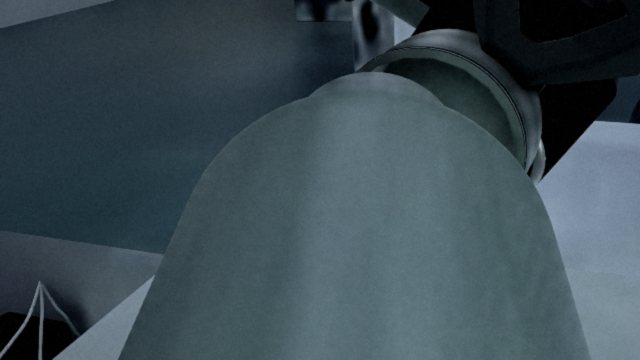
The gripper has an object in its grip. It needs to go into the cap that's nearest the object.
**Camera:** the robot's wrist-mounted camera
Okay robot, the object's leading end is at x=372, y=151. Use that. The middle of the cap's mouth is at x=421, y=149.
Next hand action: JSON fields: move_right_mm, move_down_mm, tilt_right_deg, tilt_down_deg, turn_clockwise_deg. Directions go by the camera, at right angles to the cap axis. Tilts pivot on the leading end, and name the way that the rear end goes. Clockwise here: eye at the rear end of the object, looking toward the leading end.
{"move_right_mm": 9.6, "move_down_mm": 1.4, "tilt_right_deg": -18, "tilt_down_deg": -9, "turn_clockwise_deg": 0}

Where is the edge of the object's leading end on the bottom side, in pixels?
x=370, y=222

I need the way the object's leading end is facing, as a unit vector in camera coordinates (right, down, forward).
[0.09, -0.51, 0.85]

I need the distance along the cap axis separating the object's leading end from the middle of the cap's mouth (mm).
10 mm

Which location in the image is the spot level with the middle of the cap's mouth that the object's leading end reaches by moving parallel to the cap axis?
x=385, y=139
